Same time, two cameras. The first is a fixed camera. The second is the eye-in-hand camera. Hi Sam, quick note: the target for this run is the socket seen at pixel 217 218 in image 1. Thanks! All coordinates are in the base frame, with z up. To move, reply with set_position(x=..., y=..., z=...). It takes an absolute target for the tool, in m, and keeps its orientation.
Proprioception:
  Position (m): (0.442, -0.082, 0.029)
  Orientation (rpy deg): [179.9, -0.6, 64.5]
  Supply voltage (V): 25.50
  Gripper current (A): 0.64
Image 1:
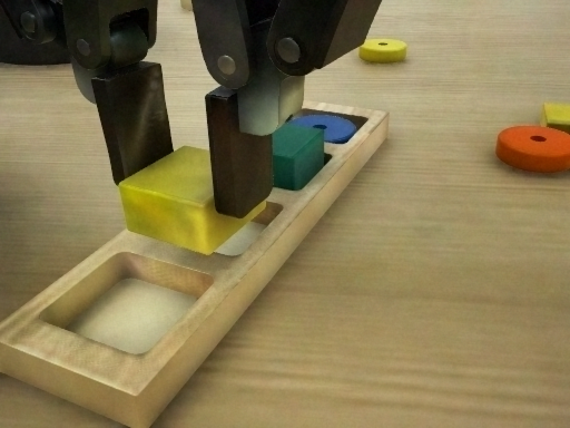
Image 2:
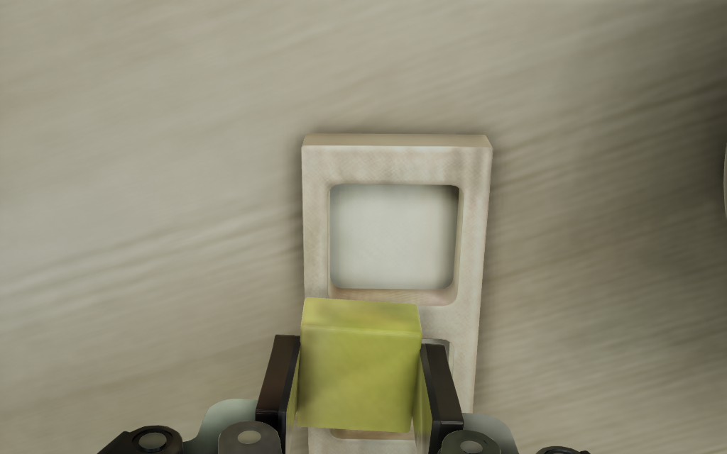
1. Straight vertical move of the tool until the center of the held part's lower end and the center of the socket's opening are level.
set_position(x=0.442, y=-0.082, z=0.013)
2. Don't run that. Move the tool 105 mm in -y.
set_position(x=0.442, y=-0.187, z=0.029)
